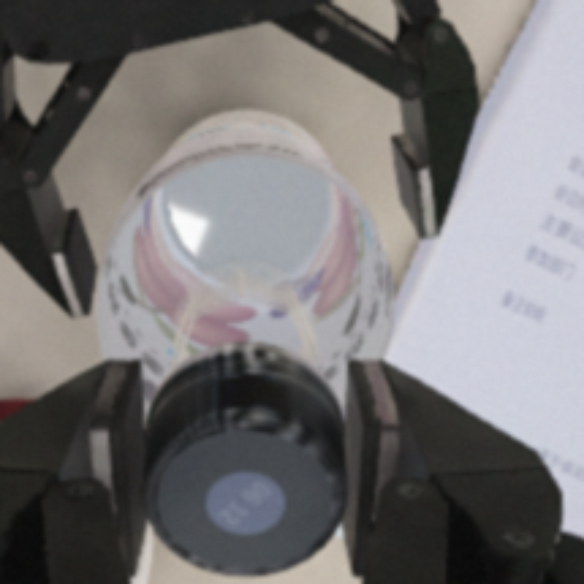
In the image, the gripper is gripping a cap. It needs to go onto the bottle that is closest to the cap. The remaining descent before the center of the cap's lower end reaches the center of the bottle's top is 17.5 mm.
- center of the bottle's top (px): (244, 363)
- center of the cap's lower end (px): (244, 427)
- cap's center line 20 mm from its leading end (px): (244, 502)
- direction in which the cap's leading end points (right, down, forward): [-0.03, -0.49, 0.87]
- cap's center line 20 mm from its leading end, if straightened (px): (245, 479)
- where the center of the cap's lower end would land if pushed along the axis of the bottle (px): (244, 390)
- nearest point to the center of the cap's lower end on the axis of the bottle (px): (245, 397)

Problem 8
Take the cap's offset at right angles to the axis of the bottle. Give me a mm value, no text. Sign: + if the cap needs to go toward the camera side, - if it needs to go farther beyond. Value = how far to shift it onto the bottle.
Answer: 5

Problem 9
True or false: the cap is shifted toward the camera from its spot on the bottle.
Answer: False

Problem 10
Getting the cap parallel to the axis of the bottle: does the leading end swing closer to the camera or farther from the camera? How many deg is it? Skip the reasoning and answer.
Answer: farther, 11°

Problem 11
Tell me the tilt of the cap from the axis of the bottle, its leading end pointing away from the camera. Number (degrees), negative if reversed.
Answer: -11
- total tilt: 11°
